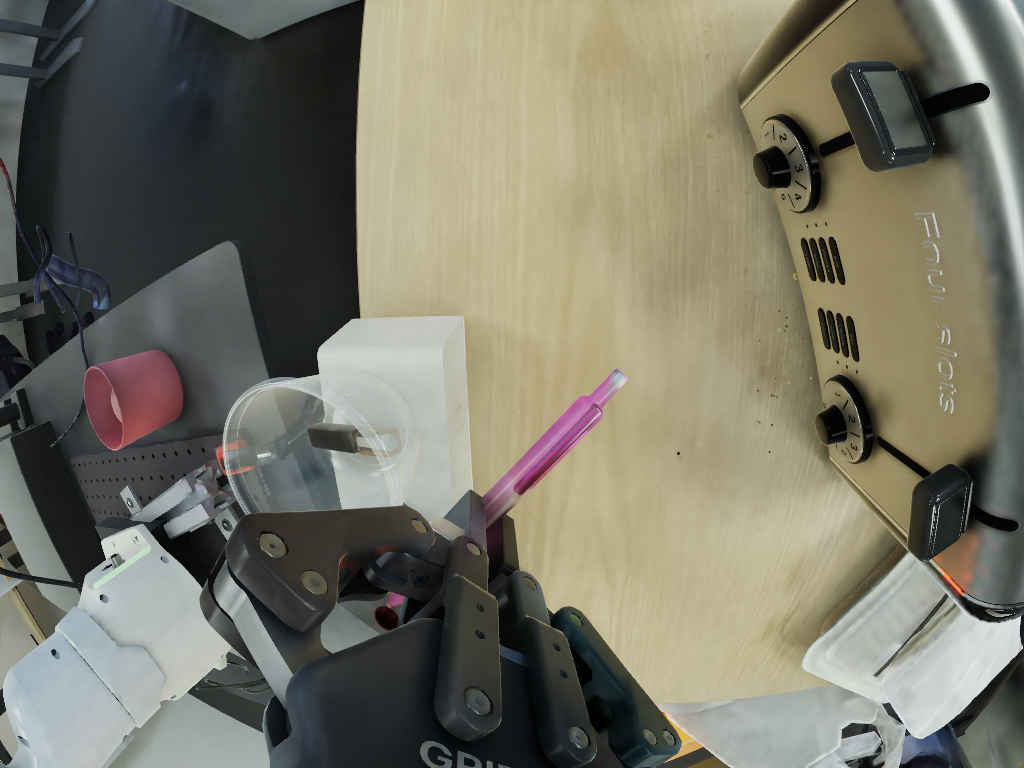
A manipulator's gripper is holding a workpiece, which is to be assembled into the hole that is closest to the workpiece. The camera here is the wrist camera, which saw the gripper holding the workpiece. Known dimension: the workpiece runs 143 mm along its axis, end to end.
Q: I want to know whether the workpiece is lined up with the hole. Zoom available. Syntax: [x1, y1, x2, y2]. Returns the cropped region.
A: [330, 550, 430, 650]
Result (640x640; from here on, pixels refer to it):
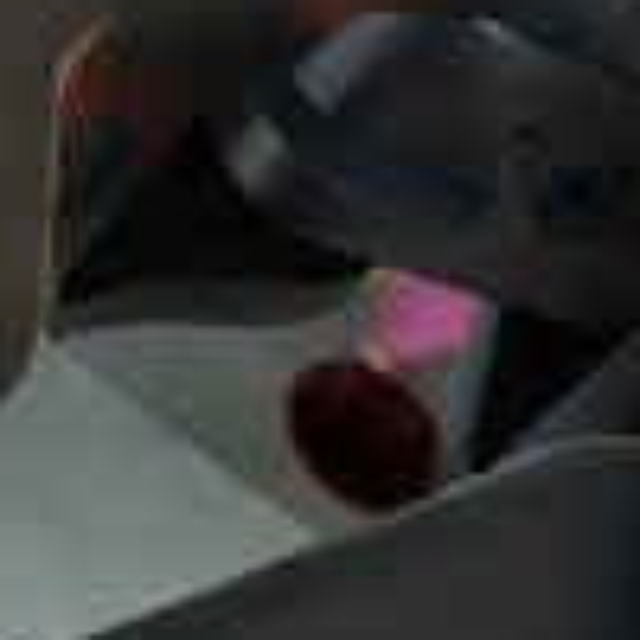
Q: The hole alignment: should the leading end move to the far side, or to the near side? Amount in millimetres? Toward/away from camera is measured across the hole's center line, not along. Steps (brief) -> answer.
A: Leading end at (376, 355), hole at (368, 438)
Gap along the axis ≈ 3.4 mm
Pushed straight in, it lands at (353, 374)
Its miss has a component of 30.5 px to the far side
Scale that way ≈ 10.27 px/mm
Offset = 30.5 / 10.27 = 3.0 mm
So: near side, 3.0 mm
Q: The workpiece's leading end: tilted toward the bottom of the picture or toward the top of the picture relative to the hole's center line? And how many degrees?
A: down, 2°
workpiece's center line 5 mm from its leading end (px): (412, 323)
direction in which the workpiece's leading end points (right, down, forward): [-0.65, 0.72, 0.23]
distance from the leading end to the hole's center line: 5.2 mm
